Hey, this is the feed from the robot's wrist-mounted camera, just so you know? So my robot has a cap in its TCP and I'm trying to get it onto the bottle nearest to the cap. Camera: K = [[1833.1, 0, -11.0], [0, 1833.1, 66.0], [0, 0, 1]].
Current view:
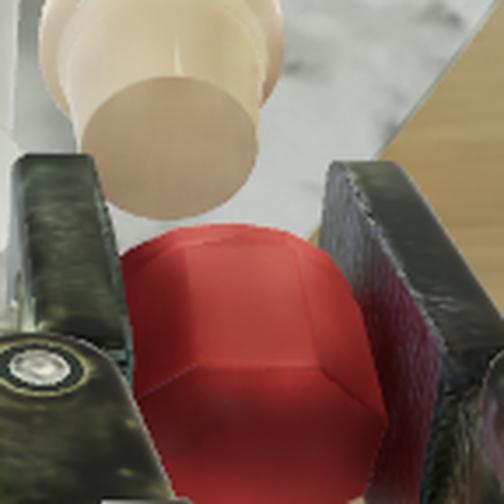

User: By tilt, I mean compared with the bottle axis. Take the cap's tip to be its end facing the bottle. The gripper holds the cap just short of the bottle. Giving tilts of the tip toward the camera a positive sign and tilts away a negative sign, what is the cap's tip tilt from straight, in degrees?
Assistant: +9°
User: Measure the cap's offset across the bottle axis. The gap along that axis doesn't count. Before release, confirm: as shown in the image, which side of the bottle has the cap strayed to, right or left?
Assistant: Right
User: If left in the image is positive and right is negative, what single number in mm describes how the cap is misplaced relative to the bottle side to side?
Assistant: -2.9 mm
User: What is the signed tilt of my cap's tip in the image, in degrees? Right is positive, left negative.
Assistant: -3°
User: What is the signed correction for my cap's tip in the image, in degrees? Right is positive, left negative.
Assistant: 3°
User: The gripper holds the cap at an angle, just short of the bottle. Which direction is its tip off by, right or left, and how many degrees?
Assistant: Left, 3 degrees
